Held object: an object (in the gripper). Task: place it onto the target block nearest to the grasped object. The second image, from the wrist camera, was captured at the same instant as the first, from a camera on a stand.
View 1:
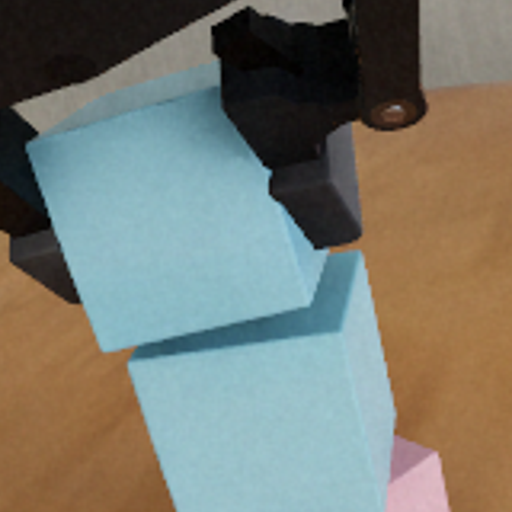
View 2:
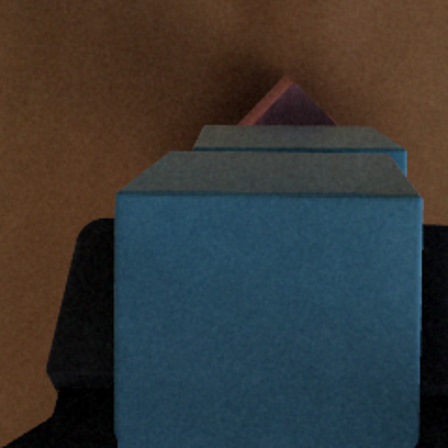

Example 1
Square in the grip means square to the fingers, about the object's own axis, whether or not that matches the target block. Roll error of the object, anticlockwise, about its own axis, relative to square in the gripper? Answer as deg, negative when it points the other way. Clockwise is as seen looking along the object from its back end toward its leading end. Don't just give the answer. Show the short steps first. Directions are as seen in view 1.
Across its leading end, its midline runs from x=132, y=310 to x=326, y=264
Square in the fingers, that would run from x=133, y=309 to x=325, y=264
So it's rolled about 1° anticlockwise
So: 1
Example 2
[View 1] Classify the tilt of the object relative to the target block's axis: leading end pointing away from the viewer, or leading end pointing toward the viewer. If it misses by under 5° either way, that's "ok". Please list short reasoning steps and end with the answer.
If it were straight, the object would be seen about 70° from end-on
It's seen about 72° from end-on
Its back end leans 72 - 70 = 2° away from the viewer, so its leading end points toward the viewer
So: ok
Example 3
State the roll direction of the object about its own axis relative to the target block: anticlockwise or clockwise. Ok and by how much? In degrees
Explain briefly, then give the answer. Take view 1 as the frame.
Across its leading end, its midline runs from x=132, y=310 to x=326, y=264
Matched to the target block, that would run from x=132, y=310 to x=326, y=264
So it's rolled about 0°
So: 0°
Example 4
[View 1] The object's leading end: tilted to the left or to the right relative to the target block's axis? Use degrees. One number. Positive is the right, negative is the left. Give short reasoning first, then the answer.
Leading end at x=226, y=287
30 mm back along its center line: x=160, y=88
If it were straight, that would be at x=176, y=84
The difference has a component of 17.0 px to the left
At about 7.39 px/mm, that's 17.0 / 7.39 = 2.3 mm
Its back end leans asin(2.3 / 30) = 4° that way, so its leading end points to the right
So: 4
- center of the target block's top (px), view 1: x=250, y=300
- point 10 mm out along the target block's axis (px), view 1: x=234, y=235
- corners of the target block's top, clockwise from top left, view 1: x=178, y=276, x=362, y=247, x=343, y=331, x=123, y=362
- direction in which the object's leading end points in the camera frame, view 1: [0.24, 0.89, 0.39]
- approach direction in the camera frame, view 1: [0.16, 0.90, 0.40]
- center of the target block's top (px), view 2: x=299, y=255
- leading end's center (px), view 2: x=278, y=261
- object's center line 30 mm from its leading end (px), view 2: x=266, y=346
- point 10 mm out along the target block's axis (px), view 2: x=304, y=276
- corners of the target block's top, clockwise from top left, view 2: x=190, y=146, x=408, y=147, x=404, y=360, x=189, y=364
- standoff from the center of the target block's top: 2.6 mm
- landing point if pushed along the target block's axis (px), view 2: x=277, y=256
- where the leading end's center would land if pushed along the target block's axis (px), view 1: x=230, y=303
